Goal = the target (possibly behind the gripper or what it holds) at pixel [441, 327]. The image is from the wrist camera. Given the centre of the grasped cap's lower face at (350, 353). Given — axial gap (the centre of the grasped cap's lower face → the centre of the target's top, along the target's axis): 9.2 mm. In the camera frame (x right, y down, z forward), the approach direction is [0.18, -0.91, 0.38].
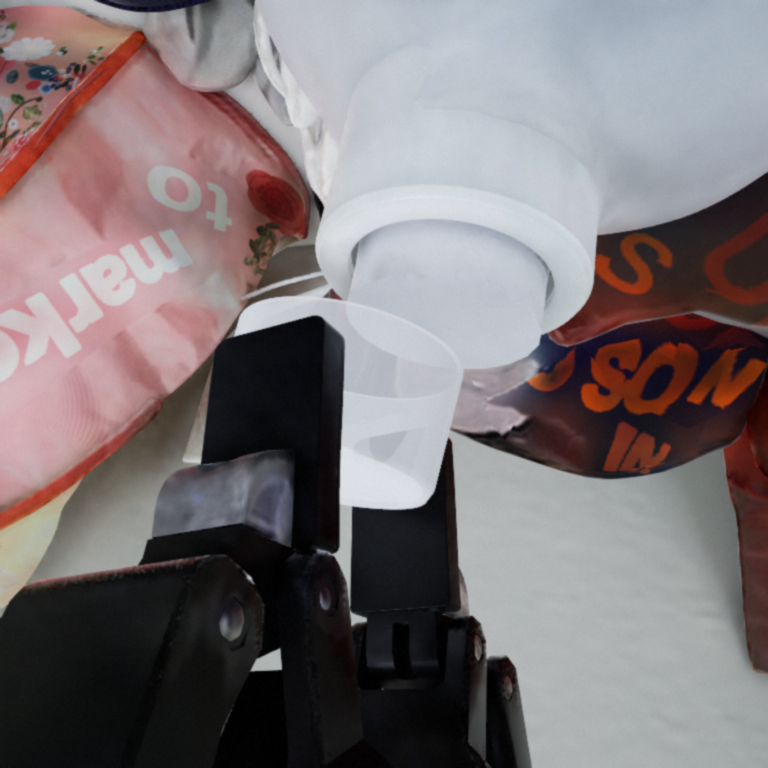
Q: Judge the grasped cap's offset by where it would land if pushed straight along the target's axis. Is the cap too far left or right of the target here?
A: left
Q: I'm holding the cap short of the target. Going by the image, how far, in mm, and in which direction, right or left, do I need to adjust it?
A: 17.3 mm, right
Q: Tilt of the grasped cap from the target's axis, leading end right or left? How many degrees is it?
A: right, 2°
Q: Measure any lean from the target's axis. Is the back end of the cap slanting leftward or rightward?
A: It slants leftward.
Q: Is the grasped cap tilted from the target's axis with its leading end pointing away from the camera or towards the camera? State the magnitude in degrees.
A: towards, 2°
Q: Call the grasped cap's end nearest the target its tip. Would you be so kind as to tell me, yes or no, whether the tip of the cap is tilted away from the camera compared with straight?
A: No
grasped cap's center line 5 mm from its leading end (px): (344, 376)
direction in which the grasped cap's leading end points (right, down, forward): [0.22, -0.91, 0.35]
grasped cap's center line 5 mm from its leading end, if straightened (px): (345, 376)
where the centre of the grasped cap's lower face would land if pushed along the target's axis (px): (359, 314)
